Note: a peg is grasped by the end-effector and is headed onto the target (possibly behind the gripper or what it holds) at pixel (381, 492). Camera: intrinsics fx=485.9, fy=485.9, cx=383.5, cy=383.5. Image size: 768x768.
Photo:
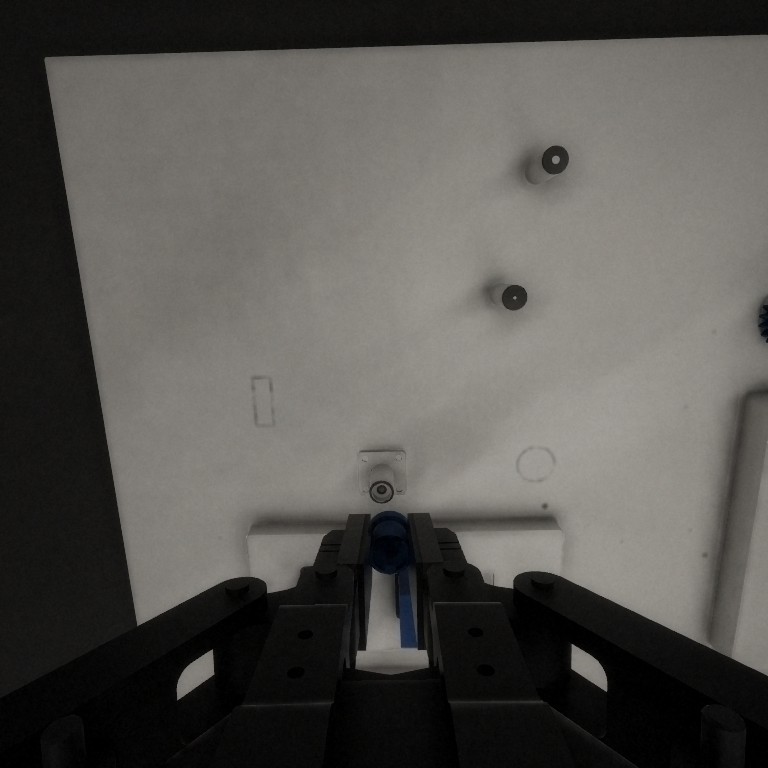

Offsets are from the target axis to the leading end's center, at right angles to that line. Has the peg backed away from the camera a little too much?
Yes
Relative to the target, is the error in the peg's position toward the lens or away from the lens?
Away from the lens
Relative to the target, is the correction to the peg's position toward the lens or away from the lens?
Toward the lens
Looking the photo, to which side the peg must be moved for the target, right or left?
Left
